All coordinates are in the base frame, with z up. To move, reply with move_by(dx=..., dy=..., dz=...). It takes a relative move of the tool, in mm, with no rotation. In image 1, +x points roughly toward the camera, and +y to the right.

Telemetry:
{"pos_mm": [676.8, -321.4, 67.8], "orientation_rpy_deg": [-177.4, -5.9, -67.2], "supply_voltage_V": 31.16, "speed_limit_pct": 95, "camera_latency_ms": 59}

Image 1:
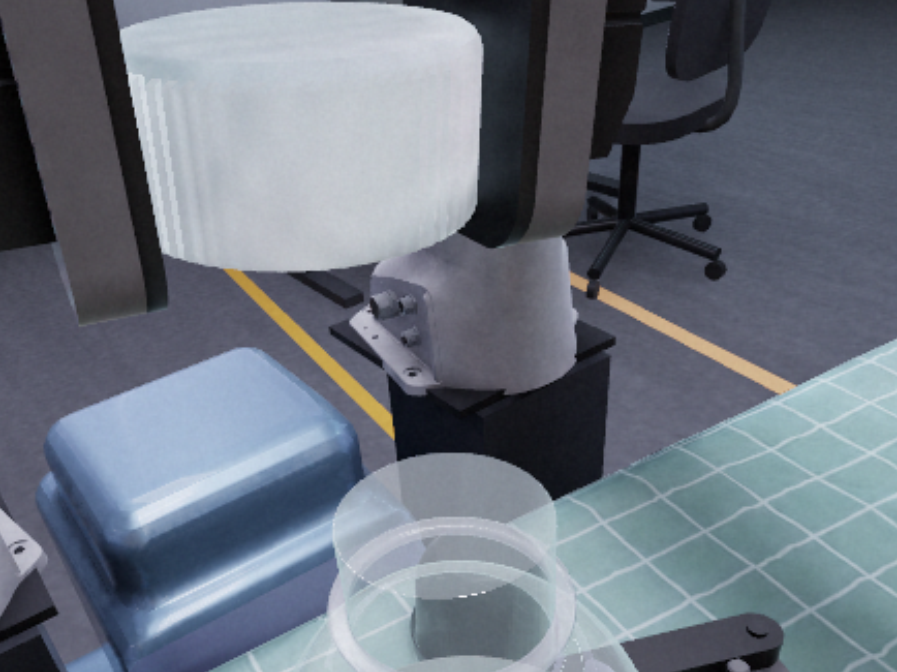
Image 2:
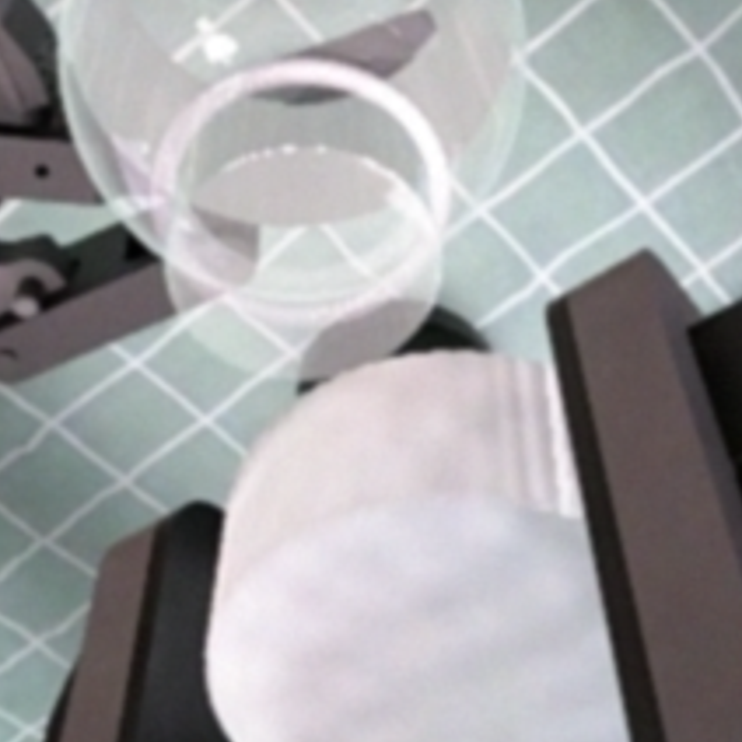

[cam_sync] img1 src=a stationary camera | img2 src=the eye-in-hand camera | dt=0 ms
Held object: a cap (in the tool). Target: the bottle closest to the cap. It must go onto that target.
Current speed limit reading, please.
95%
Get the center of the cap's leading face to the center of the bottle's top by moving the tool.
move_by(dx=-0.8, dy=10.0, dz=-38.4)
